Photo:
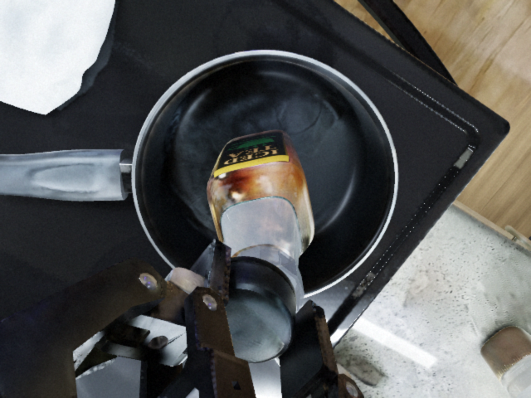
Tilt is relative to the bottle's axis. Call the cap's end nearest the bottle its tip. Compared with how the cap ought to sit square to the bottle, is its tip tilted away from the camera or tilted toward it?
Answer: Toward it

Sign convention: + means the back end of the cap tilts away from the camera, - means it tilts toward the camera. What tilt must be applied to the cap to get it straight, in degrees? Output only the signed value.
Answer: -6

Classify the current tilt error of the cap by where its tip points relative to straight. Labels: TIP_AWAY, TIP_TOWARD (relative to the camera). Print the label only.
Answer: TIP_TOWARD

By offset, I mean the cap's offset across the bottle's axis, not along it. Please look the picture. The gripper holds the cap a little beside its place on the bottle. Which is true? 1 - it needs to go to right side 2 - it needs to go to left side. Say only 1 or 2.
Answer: 1

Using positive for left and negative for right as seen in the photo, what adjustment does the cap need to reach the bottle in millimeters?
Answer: -5.7 mm

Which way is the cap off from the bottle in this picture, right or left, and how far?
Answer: Left, 5.7 mm

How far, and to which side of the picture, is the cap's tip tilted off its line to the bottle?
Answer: 5° to the right

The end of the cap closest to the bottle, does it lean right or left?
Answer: It leans right.

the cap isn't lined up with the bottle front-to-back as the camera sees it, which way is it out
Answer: forward, toward the camera

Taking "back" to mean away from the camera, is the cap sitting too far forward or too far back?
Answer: too far forward
